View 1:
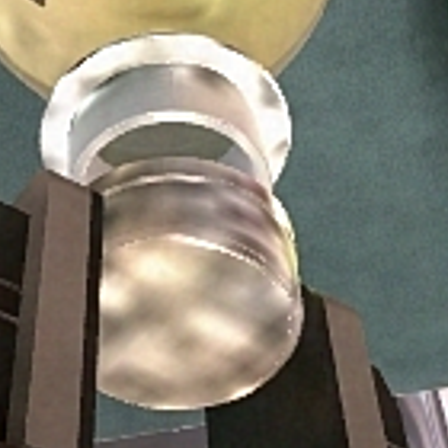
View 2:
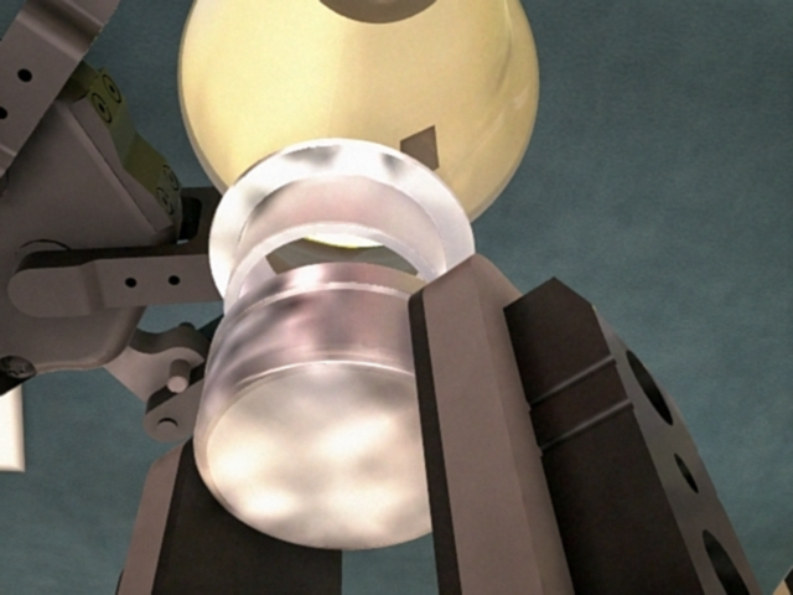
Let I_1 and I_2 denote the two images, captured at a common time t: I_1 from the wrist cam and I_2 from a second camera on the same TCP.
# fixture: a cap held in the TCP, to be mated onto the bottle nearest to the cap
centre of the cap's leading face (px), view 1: (172, 250)
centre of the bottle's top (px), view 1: (170, 196)
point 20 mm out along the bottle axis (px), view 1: (182, 316)
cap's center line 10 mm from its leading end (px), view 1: (176, 313)
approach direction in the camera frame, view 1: [0.01, -0.52, 0.86]
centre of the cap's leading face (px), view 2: (348, 372)
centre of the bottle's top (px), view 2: (336, 320)
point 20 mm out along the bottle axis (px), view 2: (325, 458)
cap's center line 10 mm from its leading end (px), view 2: (344, 447)
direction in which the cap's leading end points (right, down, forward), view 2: [-0.01, -0.61, 0.79]
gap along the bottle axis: 7.6 mm
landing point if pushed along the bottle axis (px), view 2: (351, 325)
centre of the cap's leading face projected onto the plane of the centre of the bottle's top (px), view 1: (168, 207)
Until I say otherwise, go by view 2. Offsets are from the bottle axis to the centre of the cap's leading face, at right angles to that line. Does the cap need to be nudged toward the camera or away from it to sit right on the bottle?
Toward it
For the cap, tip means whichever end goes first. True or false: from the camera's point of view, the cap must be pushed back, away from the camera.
False
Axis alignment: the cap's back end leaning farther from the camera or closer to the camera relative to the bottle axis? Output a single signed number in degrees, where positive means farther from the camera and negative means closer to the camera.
1
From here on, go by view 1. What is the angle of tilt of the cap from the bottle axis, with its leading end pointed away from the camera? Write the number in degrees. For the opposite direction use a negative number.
0
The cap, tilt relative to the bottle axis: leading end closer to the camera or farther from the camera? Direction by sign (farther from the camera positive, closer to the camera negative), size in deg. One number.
0
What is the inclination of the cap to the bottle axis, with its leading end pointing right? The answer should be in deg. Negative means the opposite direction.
1
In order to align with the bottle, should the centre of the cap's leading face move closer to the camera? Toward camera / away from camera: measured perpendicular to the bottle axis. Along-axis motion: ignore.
yes
